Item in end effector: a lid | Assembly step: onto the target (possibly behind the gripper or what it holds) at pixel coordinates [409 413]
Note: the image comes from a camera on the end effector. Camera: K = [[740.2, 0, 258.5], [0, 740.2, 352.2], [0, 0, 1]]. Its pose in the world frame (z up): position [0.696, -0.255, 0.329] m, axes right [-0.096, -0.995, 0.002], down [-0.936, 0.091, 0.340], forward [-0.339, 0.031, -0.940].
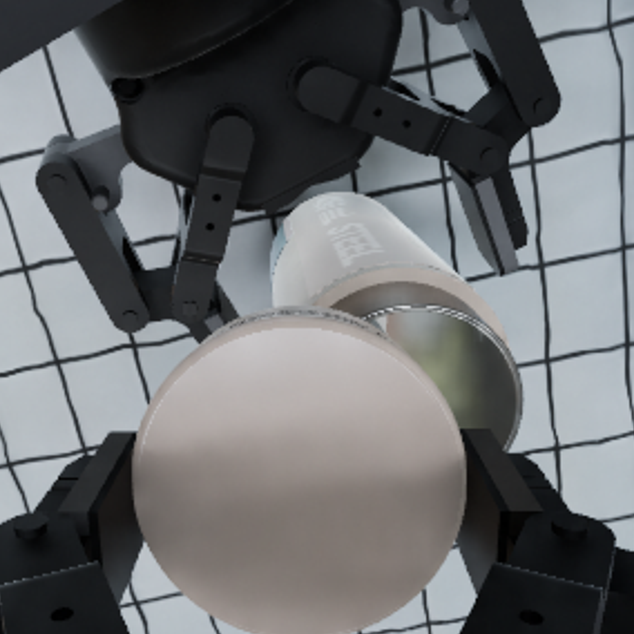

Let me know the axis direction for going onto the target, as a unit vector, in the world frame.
[0.00, 0.00, -1.00]
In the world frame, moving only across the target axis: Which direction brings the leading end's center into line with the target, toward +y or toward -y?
-y
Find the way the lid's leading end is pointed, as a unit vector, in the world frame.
[-0.21, -0.04, -0.98]
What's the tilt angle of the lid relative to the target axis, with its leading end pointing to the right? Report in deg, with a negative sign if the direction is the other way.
0
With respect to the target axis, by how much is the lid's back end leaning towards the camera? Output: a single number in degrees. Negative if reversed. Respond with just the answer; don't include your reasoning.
12
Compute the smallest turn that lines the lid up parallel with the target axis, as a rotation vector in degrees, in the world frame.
[3, -12, 0]
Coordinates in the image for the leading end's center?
x=298, y=447
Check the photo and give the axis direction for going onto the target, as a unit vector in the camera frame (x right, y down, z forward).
[0.00, -0.34, 0.94]
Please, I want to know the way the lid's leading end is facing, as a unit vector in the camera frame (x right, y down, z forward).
[0.06, -0.14, 0.99]
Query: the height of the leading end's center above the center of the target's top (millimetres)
16 mm
